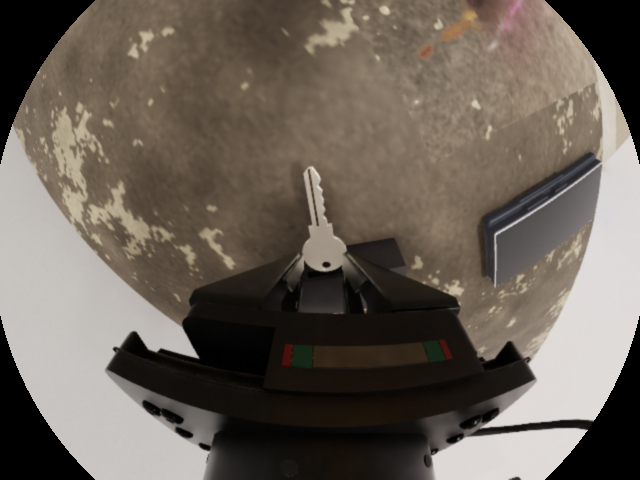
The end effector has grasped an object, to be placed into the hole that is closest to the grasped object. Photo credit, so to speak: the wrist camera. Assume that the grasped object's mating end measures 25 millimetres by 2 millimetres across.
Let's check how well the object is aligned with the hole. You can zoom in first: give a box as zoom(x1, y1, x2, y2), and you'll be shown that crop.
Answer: zoom(220, 140, 450, 370)
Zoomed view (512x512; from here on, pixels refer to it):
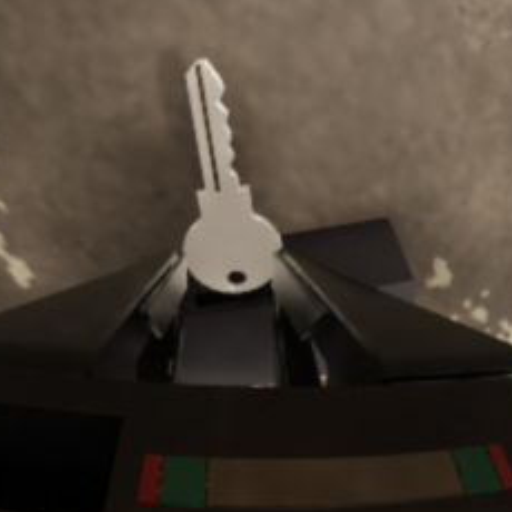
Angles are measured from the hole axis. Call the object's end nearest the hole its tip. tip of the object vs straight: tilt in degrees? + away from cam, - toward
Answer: -6°
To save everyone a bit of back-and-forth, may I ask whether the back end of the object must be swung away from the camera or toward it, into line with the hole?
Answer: Toward
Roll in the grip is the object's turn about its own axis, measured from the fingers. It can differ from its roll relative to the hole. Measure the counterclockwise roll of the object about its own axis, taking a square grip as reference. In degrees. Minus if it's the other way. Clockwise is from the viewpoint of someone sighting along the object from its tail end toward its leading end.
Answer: -1
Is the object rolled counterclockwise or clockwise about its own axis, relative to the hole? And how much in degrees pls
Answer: 1° clockwise
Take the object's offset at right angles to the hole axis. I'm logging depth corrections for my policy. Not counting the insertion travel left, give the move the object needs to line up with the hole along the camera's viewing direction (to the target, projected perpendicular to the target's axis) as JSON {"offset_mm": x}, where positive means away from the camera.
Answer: {"offset_mm": 7.4}
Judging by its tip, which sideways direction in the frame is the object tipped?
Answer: Left
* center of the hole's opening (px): (241, 294)
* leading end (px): (239, 291)
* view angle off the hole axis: 46°
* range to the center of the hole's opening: 14.5 cm
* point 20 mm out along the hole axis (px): (227, 240)
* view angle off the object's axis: 53°
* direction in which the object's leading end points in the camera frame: [0.15, 0.86, 0.49]
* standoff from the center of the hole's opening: 8.2 mm
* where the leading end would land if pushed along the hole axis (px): (244, 312)
